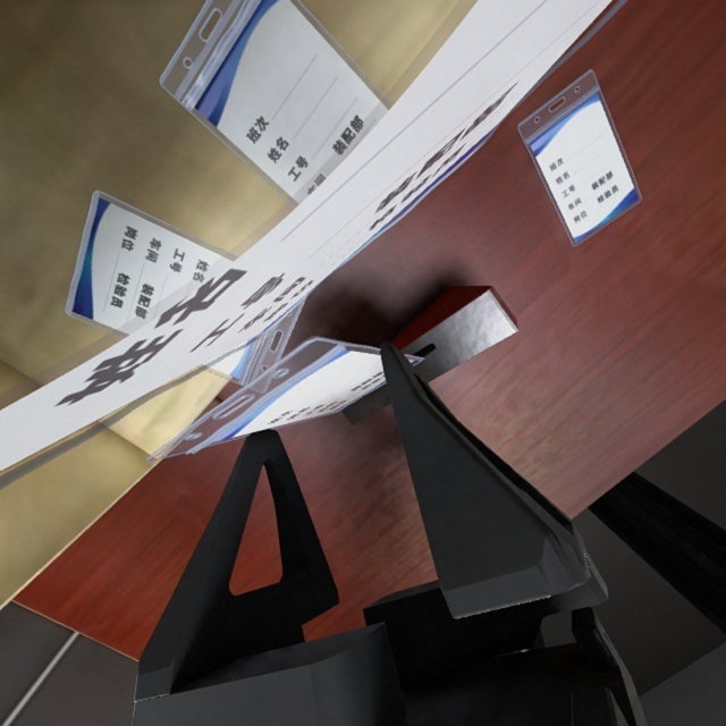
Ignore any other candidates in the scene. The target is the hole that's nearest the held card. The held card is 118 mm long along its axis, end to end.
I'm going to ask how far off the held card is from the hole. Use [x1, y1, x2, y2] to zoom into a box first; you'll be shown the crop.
[180, 280, 610, 710]
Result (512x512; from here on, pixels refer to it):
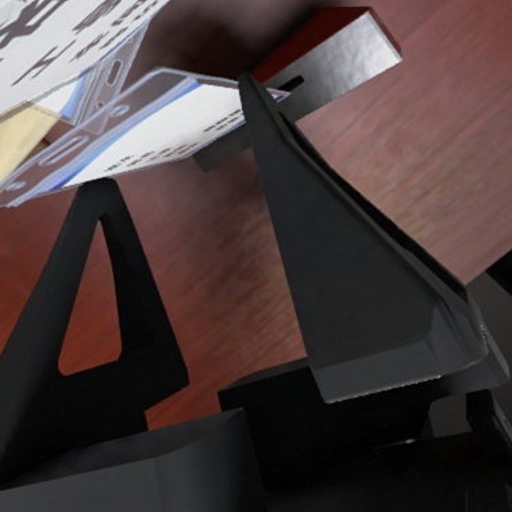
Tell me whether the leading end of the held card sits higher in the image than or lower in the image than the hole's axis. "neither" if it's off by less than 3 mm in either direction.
neither
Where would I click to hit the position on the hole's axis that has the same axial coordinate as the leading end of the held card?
[233, 126]
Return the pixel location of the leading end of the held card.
[234, 127]
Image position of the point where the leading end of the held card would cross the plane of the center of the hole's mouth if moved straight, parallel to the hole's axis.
[251, 111]
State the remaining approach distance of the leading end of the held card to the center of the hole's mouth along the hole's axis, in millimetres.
26 mm
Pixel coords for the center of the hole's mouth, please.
[250, 111]
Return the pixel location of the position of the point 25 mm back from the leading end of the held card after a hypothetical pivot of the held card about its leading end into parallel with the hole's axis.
[214, 146]
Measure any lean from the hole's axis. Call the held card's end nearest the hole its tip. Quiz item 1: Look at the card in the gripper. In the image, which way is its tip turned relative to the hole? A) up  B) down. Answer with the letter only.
B
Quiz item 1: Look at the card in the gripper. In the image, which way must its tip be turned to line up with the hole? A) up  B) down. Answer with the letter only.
A
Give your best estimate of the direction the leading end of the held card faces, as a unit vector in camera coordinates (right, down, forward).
[0.41, 0.03, 0.91]
